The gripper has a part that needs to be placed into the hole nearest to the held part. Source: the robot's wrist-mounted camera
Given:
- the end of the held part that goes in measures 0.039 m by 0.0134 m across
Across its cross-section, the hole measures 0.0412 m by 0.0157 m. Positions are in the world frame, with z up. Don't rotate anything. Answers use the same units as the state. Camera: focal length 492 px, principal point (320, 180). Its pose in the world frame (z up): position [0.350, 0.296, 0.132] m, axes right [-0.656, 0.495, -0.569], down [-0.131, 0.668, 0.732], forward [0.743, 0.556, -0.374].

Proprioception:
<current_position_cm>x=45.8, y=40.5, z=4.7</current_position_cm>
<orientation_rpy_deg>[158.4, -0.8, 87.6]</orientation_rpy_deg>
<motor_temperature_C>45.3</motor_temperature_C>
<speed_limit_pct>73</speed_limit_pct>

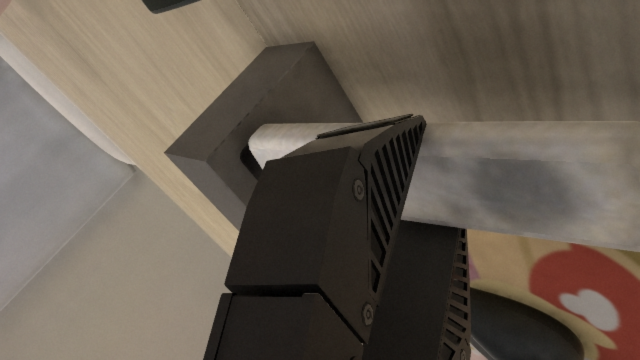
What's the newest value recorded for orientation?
[158.4, -0.8, 87.6]
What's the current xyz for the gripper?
x=45.8, y=40.5, z=4.7
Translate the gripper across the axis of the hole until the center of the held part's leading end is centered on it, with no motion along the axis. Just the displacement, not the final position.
x=0.0, y=0.7, z=0.1
